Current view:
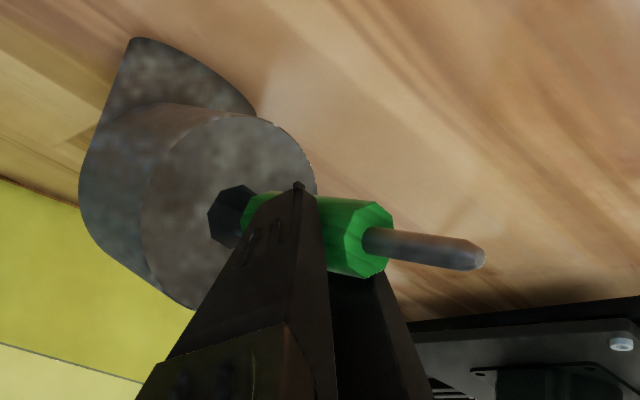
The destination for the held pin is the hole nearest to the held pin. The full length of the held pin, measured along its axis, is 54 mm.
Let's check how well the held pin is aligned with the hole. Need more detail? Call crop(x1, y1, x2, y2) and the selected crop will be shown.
crop(130, 20, 470, 360)
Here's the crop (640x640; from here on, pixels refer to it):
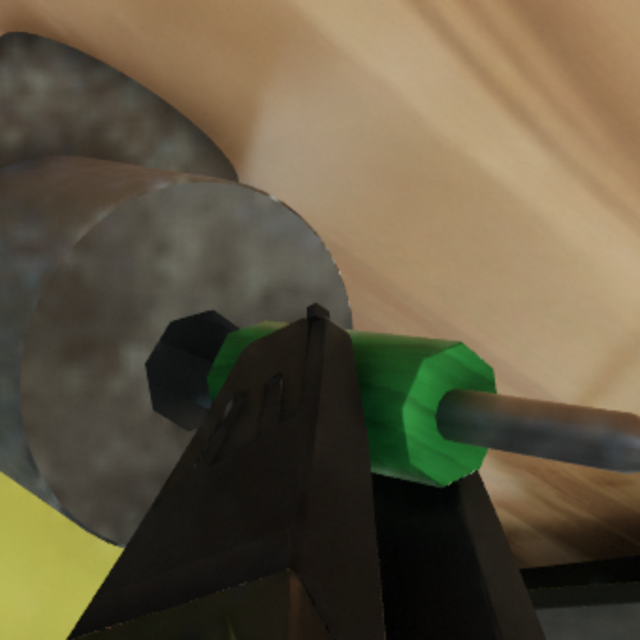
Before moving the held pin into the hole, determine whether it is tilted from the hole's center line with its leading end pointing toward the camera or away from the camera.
Toward
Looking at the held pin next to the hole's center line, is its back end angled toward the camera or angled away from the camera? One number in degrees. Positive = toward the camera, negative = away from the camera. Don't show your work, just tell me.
-4.0
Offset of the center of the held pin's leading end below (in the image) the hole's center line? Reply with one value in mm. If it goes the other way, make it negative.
-1.1
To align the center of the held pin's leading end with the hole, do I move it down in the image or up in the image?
Down
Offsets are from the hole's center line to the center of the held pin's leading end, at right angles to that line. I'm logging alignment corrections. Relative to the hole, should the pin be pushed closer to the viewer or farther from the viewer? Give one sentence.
It should be pushed farther from the viewer.
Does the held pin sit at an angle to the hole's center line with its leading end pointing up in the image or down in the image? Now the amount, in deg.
Down, 7.5°
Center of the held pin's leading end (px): (255, 382)
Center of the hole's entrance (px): (200, 370)
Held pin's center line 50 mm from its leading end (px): (620, 442)
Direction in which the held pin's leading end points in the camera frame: [-0.67, -0.08, 0.74]
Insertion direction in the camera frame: [-0.58, -0.18, 0.79]
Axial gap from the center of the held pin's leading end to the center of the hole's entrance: 18.2 mm
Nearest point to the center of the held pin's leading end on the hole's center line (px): (278, 401)
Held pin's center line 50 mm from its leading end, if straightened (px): (571, 505)
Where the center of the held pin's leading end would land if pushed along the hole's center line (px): (178, 352)
